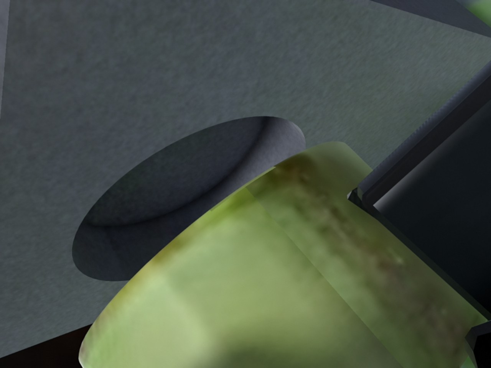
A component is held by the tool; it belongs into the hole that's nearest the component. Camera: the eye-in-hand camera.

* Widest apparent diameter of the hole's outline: 263 px
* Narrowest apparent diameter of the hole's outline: 112 px

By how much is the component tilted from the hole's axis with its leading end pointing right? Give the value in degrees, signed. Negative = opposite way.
-8

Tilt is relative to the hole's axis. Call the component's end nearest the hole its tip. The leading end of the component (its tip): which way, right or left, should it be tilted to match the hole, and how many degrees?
Right, 8°
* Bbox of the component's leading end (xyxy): [77, 139, 346, 364]

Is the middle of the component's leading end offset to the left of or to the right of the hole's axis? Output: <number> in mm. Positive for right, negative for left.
0

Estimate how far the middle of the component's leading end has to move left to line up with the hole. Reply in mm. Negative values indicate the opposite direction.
0

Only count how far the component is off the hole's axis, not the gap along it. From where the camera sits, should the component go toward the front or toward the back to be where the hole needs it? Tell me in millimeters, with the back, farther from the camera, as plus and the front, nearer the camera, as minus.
+23 mm
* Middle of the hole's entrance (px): x=201, y=209
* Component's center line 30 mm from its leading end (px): x=304, y=351

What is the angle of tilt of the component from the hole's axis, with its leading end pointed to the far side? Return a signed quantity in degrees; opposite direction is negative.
-6

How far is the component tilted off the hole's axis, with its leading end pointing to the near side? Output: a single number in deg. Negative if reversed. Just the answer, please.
+6
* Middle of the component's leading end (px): x=228, y=255
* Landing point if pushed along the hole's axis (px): x=184, y=181
